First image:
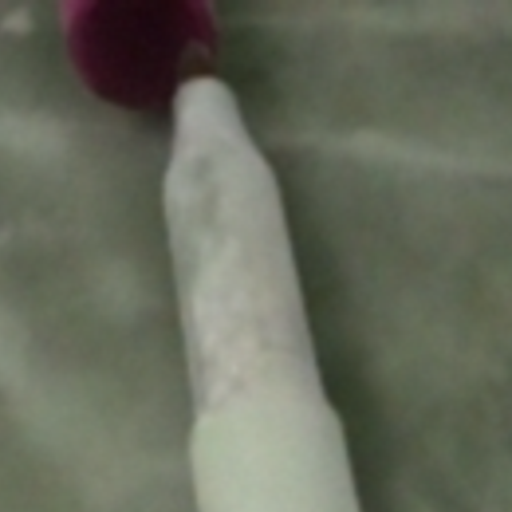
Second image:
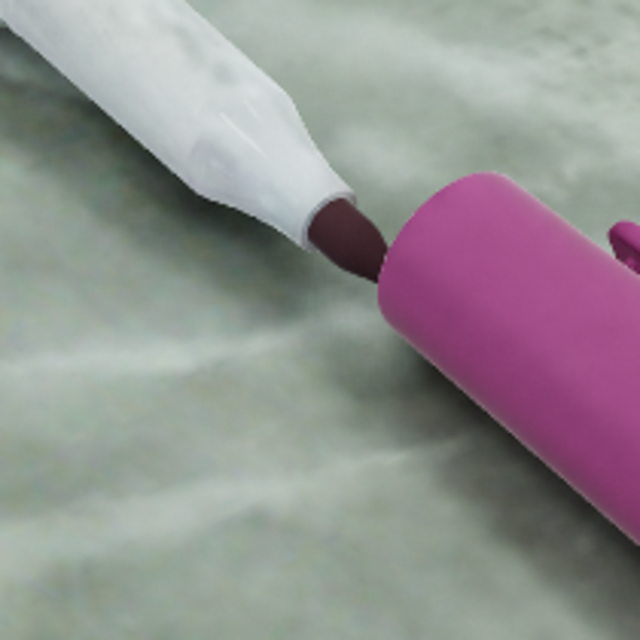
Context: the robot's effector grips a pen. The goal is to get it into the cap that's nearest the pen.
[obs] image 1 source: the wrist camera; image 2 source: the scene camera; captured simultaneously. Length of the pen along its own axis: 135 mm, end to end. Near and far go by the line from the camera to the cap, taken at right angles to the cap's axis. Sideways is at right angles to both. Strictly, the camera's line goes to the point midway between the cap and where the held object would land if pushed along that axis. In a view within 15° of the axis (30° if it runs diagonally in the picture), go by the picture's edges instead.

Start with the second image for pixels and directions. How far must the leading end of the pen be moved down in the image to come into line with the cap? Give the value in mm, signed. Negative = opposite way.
-3.2
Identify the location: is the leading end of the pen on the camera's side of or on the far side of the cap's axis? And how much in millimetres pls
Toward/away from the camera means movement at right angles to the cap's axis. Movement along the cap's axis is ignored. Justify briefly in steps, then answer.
The second image: leading end at [391, 277], cap at [449, 251]
The first image: leading end at [193, 47], cap at [144, 47]
Let g be the gap along the axis, d the offset away from the second image's camera, and s the offset downward in the second image
s ≈ 3.2 mm
In the second image it looks 1.6 mm out along the axis: 0.84 g - 0.55 d + 0.01 s = 1.6
In the first image it looks 0.4 mm out along the axis: 0.64 g + 0.71 d + 0.29 s = 0.4
Solving: g = 0.9 mm, d = -1.5 mm
=> camera's side, 1.5 mm
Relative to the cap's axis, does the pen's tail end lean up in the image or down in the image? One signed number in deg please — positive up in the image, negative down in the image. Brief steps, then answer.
Leading end at [391, 277]
20 mm back along its center line: [180, 88]
If it were straight, that would be at [178, 98]
The difference has a component of 9.3 px up in the image
At about 16.72 px/mm, that's 9.3 / 16.72 = 0.6 mm
Its tail end leans asin(0.6 / 20) = 2° that way, so its leading end points down in the image
=> 2
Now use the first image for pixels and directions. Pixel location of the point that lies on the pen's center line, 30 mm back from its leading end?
[254, 377]
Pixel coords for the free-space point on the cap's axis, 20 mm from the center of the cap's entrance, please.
[186, 267]
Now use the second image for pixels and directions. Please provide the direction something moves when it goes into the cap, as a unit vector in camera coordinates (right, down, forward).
[0.62, 0.54, -0.56]
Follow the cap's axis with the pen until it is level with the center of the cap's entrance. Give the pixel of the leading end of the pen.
[401, 285]
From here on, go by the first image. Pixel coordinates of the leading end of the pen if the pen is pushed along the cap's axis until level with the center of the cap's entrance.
[192, 38]
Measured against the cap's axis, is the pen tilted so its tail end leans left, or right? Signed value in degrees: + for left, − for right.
1
